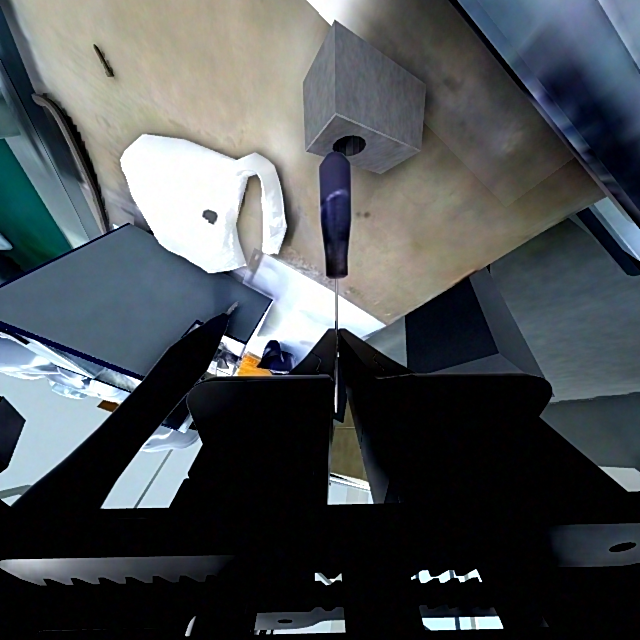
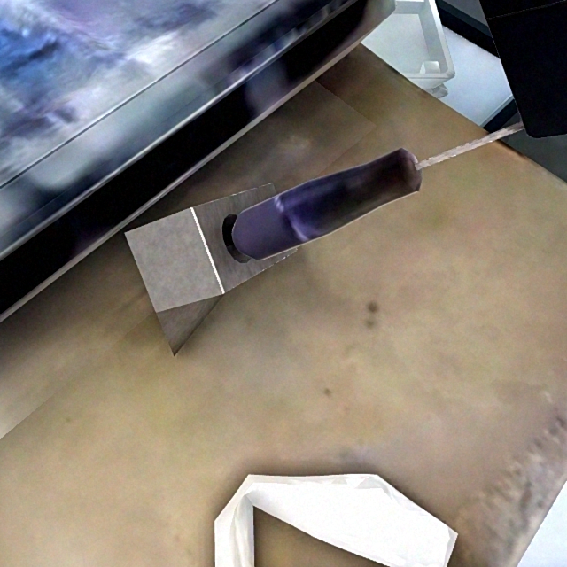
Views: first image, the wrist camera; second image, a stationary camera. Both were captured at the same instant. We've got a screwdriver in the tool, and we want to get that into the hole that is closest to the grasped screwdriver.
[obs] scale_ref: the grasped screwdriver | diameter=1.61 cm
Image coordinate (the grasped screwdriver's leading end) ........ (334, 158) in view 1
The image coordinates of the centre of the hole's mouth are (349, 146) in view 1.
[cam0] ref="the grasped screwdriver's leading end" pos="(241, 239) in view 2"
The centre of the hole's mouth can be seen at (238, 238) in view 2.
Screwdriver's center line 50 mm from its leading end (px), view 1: (336, 264)
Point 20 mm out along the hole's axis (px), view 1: (348, 191)
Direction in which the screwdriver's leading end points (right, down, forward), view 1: [-0.03, -0.99, -0.16]
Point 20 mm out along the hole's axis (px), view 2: (290, 221)
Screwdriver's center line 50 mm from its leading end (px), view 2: (389, 179)
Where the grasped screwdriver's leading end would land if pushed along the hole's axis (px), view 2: (224, 245)
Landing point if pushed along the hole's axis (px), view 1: (334, 142)
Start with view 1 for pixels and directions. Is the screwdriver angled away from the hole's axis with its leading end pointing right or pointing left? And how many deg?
0°
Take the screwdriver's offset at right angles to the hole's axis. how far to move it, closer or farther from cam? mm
farther, 5 mm
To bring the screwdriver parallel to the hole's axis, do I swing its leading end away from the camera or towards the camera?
Towards
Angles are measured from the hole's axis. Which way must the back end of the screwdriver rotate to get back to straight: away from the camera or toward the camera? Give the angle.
Away from the camera, 4°
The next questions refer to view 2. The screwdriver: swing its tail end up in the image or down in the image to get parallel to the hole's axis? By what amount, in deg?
Down, 4°
